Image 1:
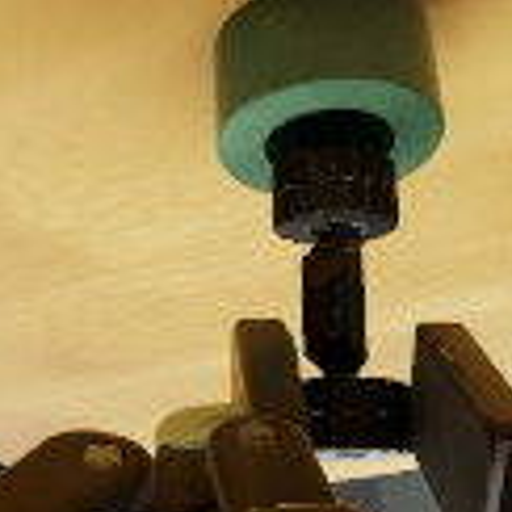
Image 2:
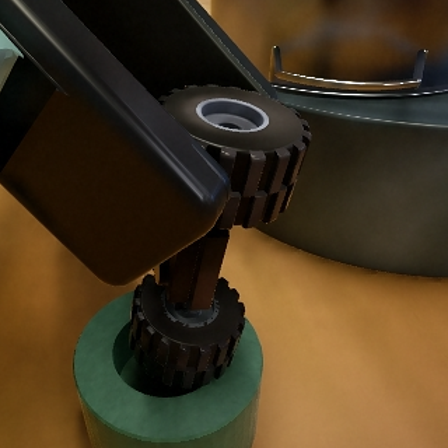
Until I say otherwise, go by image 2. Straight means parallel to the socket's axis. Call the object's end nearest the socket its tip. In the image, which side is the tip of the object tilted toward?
Left
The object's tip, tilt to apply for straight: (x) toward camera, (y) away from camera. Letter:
x
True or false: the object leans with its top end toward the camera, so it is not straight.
True
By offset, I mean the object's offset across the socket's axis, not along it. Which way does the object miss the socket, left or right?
right
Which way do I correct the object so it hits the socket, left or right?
left
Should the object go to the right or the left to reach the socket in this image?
The left
